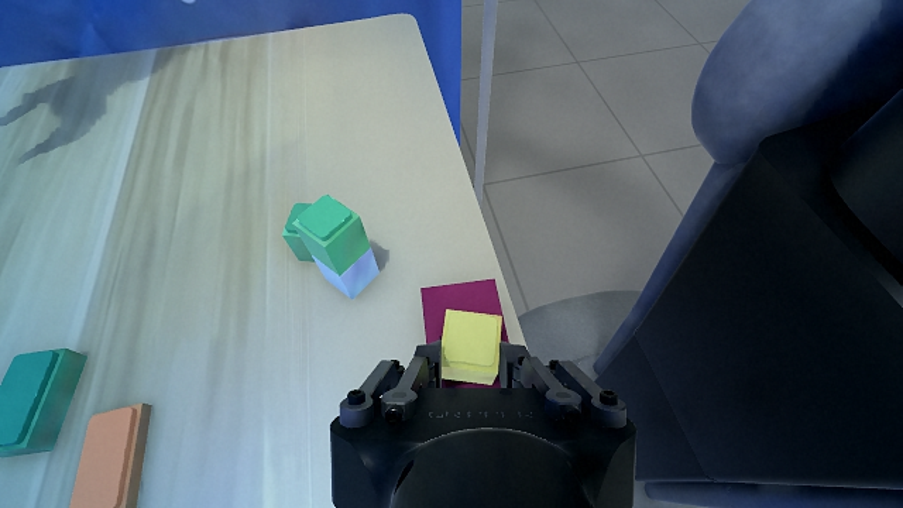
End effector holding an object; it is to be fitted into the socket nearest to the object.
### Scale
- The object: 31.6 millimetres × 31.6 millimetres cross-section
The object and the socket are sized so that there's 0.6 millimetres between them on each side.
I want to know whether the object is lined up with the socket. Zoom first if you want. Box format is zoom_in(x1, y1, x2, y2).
zoom_in(390, 290, 540, 440)
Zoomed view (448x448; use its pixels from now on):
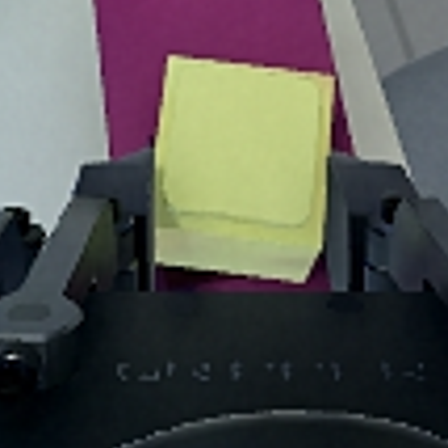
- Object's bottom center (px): (235, 195)
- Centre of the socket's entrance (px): (232, 199)
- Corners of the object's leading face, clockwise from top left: (171, 113), (315, 131), (304, 282), (151, 262)
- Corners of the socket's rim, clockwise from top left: (147, 137), (293, 116), (322, 266), (166, 289)

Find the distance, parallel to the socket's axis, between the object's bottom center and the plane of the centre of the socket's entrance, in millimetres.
Can't tell exactly at this size: probably 0 to 18 mm. A closer look would settle it.
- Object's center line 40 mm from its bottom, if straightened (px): (240, 127)
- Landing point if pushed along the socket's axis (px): (235, 199)

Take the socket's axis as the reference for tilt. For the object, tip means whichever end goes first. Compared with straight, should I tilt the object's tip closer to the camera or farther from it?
Closer to the camera.

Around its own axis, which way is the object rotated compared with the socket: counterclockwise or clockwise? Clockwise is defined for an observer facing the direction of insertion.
Clockwise

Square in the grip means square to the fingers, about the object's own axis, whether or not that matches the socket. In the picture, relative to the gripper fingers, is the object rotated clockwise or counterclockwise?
It's rotated clockwise.

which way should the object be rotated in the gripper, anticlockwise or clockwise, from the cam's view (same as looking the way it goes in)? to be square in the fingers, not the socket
anticlockwise
